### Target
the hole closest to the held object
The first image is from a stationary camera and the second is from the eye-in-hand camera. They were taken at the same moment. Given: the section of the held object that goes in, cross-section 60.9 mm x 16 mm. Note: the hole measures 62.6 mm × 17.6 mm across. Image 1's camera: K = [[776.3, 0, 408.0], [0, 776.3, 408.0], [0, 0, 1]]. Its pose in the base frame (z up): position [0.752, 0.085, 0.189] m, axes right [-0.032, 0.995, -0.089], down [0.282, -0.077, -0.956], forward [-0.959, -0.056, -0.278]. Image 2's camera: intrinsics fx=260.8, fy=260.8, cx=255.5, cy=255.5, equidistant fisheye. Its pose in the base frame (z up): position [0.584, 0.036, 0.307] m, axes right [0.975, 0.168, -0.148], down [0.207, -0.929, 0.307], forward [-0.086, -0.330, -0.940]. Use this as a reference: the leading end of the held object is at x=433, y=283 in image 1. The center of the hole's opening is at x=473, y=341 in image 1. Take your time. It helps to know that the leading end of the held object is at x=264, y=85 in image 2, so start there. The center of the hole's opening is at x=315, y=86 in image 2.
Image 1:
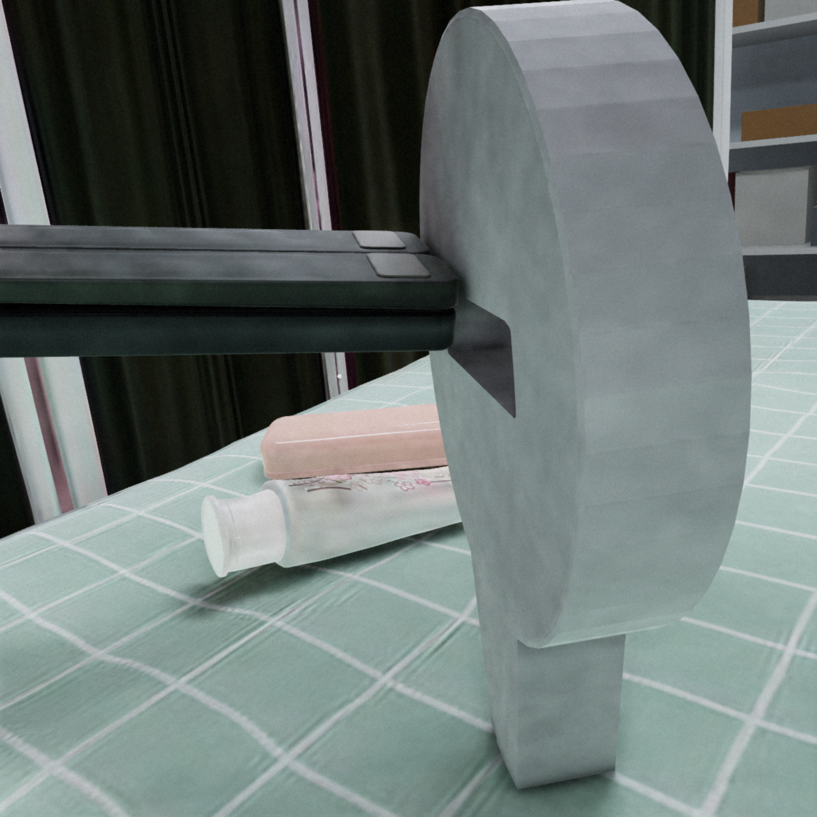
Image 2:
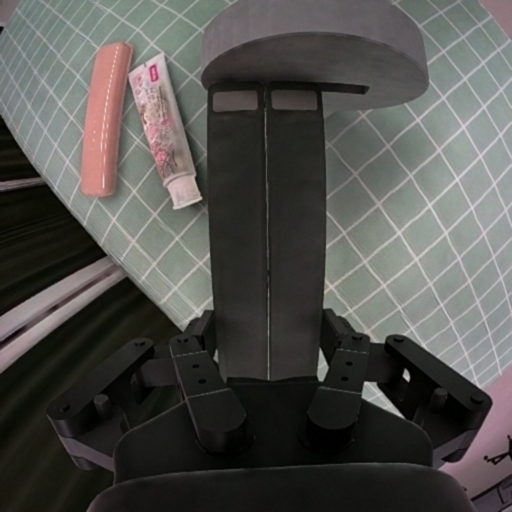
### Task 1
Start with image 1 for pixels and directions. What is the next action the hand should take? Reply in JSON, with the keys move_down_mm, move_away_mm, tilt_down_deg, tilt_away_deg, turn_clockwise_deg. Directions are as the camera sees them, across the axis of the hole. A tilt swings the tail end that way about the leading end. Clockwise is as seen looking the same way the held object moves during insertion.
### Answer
{"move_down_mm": 14.2, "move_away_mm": -26.5, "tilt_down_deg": 6, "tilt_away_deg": 2, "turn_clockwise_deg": -8}
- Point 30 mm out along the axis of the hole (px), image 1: x=335, y=358
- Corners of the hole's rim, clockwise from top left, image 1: x=442, y=284, x=511, y=324, x=516, y=420, x=447, y=353
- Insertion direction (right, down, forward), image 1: [0.98, -0.13, 0.12]
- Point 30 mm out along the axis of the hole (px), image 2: x=316, y=135
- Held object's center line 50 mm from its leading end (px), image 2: x=266, y=172
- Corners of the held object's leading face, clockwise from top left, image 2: x=209, y=82, x=318, y=81, x=313, y=92, x=214, y=93
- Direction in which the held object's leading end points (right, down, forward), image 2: [-0.02, -0.98, -0.19]
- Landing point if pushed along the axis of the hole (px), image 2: x=264, y=81
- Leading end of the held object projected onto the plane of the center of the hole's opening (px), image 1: x=444, y=282

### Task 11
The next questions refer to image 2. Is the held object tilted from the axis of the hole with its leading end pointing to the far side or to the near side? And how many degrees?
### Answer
Far side, 6.8 degrees

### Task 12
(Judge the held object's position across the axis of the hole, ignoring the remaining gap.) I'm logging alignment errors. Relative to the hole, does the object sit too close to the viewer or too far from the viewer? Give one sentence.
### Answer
It sits too close to the viewer.

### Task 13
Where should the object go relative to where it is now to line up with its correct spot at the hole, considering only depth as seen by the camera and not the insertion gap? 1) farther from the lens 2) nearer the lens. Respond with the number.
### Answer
1

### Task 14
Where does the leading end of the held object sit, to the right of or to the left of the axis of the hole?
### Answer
Left
